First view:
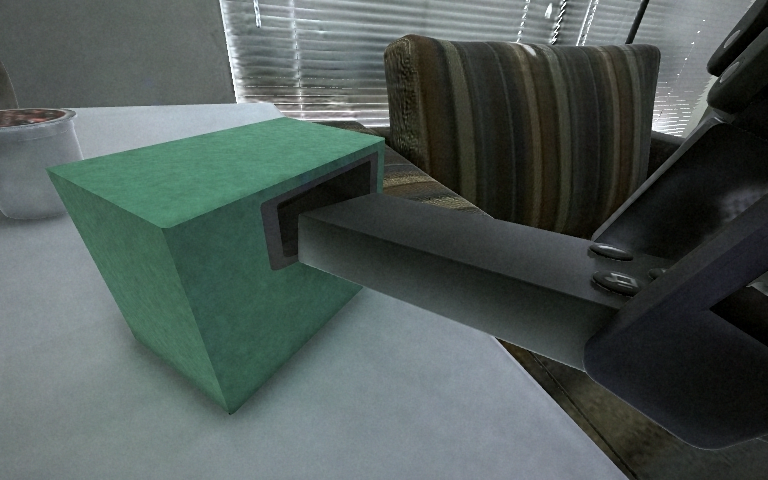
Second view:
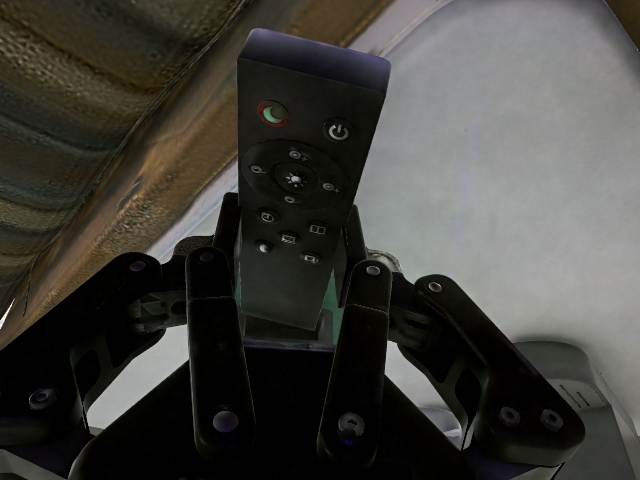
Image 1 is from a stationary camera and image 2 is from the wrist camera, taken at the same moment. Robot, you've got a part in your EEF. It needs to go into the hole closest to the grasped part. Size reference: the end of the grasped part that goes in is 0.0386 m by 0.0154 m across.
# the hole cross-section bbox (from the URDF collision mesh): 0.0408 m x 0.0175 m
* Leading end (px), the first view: (340, 224)
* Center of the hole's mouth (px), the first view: (332, 206)
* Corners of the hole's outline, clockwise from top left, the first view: (276, 204), (370, 159), (369, 207), (284, 264)
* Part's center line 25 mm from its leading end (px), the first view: (413, 246)
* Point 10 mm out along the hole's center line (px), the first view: (360, 216)
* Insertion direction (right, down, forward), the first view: [-0.86, -0.31, 0.41]
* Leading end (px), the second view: (281, 309)
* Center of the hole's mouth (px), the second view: (284, 322)
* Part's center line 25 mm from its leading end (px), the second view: (284, 286)
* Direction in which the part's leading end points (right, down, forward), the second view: [-0.13, 0.55, 0.83]
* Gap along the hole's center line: 1.0 mm
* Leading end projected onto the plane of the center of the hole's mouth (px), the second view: (281, 310)
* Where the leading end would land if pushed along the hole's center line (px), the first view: (337, 223)

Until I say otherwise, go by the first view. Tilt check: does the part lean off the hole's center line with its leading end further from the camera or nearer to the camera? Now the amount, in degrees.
1.3 degrees further

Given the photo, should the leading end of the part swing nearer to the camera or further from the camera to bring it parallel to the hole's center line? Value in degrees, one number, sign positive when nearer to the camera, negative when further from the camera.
1.3

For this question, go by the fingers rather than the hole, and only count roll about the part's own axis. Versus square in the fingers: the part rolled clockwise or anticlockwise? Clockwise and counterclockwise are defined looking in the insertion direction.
Clockwise

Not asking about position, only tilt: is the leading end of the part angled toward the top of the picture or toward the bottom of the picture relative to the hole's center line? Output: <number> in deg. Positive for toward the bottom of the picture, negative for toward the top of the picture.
2.7

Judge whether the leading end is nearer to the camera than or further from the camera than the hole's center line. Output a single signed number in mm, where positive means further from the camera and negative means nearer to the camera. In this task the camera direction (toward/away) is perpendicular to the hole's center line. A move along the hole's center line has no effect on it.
5.7

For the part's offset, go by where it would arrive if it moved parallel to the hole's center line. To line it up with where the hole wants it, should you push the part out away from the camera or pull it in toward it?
Pull in

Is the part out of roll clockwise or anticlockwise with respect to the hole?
Clockwise

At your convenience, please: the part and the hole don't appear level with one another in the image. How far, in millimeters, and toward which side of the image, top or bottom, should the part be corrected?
Toward the top, 4.3 mm

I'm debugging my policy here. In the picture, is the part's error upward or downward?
Downward
